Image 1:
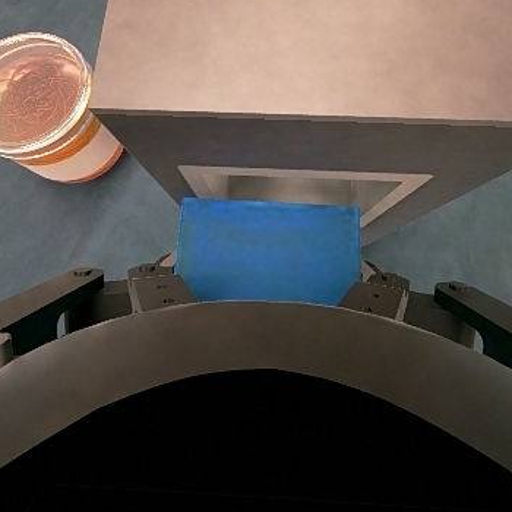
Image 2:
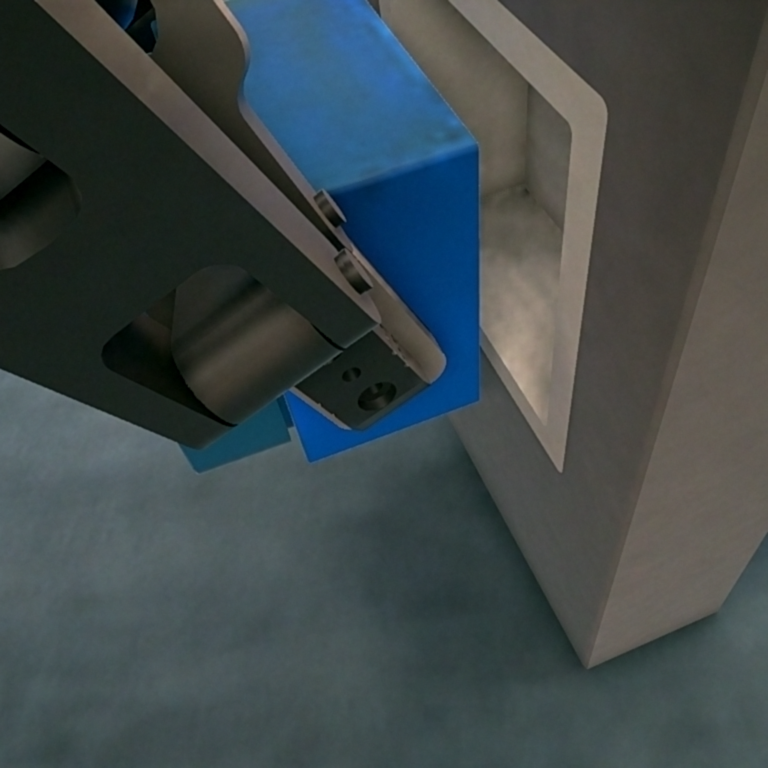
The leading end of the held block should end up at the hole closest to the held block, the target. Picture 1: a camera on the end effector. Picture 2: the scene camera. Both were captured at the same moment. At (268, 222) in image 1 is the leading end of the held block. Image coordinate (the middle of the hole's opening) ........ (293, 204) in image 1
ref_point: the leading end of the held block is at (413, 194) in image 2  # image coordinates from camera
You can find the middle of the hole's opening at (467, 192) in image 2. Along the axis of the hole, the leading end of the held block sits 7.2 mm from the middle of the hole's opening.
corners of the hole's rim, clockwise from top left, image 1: (201, 173), (403, 181), (352, 224), (224, 219)
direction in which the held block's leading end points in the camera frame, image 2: [0.93, -0.34, 0.13]
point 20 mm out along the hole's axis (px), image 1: (292, 251)
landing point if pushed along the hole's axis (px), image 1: (269, 206)

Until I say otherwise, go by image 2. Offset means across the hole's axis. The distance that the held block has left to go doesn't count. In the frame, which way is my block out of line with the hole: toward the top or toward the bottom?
top

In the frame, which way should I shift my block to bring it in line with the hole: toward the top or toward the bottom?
bottom
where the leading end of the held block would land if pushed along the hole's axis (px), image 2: (446, 182)

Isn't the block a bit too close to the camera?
No

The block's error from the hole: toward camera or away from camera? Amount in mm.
Away from camera, 11 mm.
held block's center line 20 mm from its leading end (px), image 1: (266, 268)

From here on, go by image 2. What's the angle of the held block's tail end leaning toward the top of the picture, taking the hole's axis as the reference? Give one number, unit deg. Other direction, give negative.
1
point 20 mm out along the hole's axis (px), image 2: (366, 227)
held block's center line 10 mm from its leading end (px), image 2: (365, 209)

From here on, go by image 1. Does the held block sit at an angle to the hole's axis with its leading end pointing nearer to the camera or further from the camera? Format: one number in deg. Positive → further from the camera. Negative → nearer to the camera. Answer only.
1

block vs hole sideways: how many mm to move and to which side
10 mm, right

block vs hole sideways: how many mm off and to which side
10 mm, left
